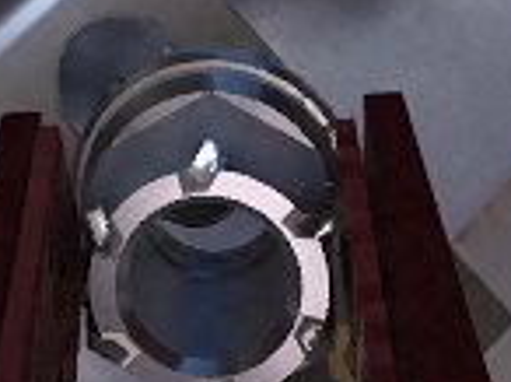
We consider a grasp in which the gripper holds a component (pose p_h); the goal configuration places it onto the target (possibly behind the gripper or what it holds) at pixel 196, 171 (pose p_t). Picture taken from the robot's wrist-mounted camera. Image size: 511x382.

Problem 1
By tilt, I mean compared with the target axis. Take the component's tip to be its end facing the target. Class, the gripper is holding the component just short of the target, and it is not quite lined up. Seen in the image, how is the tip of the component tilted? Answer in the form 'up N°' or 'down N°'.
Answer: up 16°
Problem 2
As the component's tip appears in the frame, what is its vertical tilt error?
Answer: Tip tilted up
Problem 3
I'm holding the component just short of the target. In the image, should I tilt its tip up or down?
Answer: Down
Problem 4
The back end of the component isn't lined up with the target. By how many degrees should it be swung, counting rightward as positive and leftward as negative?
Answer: +7°
